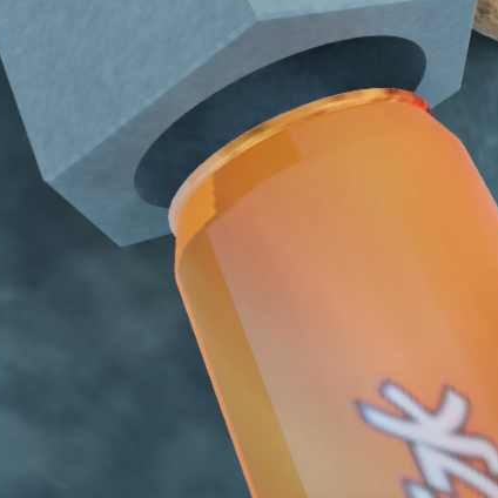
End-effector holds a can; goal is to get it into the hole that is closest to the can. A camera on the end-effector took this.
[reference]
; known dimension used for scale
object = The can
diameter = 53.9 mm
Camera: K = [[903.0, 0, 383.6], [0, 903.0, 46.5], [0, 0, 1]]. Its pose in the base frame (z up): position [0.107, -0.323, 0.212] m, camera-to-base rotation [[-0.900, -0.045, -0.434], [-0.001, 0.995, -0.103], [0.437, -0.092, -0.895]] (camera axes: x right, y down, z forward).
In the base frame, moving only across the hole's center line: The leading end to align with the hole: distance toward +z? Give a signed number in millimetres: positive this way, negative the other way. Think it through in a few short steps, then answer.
Move to the right ≈ 0.4 mm, along [-0.84, -0.44, 0.31]
Move further from the camera ≈ -5.1 mm, along [-0.46, 0.31, -0.83]
z: 0.4 × 0.31 + -5.1 × -0.83 = 4.4 mm
Final answer: 4.4
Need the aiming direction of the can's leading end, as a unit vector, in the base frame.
[0.22, -0.83, -0.51]
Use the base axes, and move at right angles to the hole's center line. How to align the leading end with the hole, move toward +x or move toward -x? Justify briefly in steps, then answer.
Move to the right ≈ 0.4 mm, along [-0.84, -0.44, 0.31]
Move further from the camera ≈ -5.1 mm, along [-0.46, 0.31, -0.83]
x: 0.4 × -0.84 + -5.1 × -0.46 = 2.0 mm
Final answer: +x
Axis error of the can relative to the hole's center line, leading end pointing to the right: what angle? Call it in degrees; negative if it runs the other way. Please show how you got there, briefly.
Leading end at (304, 169)
50 mm back along its center line: (428, 445)
If it were straight, that would be at (435, 443)
The difference has a component of 6.6 px to the left
At about 6.52 px/mm, that's 6.6 / 6.52 = 1.0 mm
Its tail end leans asin(1.0 / 50) = 1° that way, so its leading end points to the right
Final answer: 1
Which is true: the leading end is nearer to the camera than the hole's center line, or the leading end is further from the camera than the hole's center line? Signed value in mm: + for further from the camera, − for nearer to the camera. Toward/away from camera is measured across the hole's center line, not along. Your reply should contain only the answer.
5.1
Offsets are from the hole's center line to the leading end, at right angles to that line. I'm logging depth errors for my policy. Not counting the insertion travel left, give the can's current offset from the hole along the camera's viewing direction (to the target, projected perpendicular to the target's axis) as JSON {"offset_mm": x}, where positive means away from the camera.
{"offset_mm": 5.1}
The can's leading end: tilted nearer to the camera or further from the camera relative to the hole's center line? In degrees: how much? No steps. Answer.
4 deg further
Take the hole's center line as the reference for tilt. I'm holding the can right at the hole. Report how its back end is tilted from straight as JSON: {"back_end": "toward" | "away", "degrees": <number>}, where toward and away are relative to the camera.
{"back_end": "toward", "degrees": 4}
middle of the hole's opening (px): (287, 128)
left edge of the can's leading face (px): (173, 230)
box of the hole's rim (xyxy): [134, 35, 425, 208]
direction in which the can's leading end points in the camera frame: [-0.42, -0.79, 0.45]
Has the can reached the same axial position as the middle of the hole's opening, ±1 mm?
no
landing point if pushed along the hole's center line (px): (289, 138)
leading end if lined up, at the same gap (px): (302, 160)
